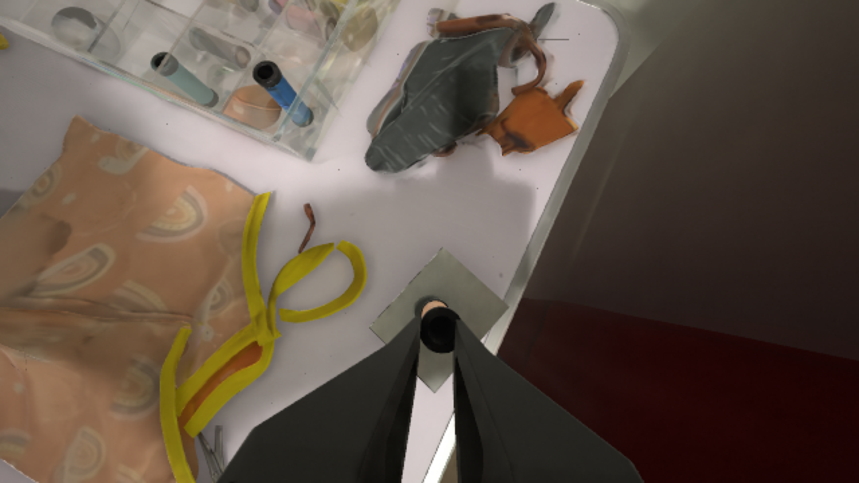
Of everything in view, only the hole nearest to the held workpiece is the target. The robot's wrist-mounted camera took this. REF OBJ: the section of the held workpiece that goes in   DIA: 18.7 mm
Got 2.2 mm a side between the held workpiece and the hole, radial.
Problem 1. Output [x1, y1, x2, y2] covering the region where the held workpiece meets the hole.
[360, 250, 500, 390]
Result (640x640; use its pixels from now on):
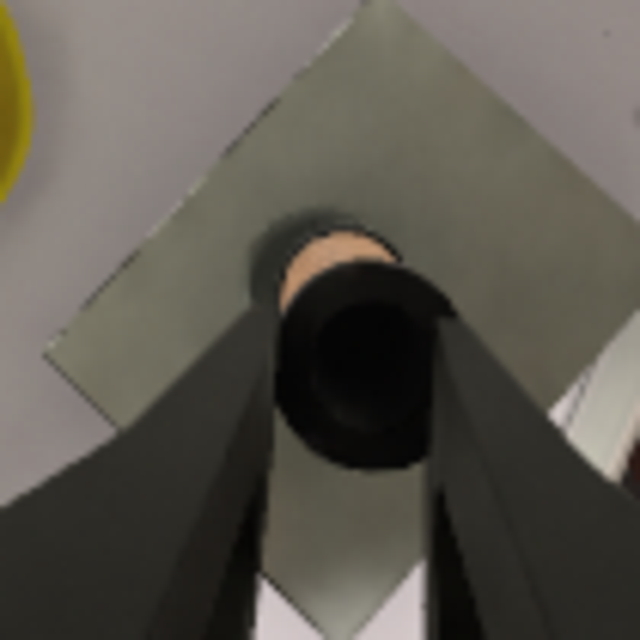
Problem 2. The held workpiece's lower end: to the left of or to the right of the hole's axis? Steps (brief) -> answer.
Leading end at [343, 293], hole at [318, 292]
Gap along the axis ≈ 4.7 mm
Pushed straight in, it lands at [343, 289]
Its miss has a component of 25.5 px to the right
Scale that way ≈ 7.11 px/mm
Offset = 25.5 / 7.11 = 3.6 mm
So: right
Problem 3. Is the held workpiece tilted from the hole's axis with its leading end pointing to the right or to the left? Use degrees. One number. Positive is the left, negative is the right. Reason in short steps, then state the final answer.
Leading end at [343, 293]
50 mm back along its center line: [353, 342]
If it were straight, that would be at [337, 354]
The difference has a component of 16.1 px to the right
At about 10.47 px/mm, that's 16.1 / 10.47 = 1.5 mm
Its rear end leans asin(1.5 / 50) = 2° that way, so its leading end points to the left
So: 2
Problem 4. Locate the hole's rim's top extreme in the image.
[318, 208]
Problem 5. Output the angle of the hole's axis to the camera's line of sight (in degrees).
7
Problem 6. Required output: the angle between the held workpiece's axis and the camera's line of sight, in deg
5
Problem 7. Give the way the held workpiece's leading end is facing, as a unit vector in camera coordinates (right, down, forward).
[0.00, 0.18, 0.98]
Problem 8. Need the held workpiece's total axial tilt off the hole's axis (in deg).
2
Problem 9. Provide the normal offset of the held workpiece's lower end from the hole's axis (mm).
3.6
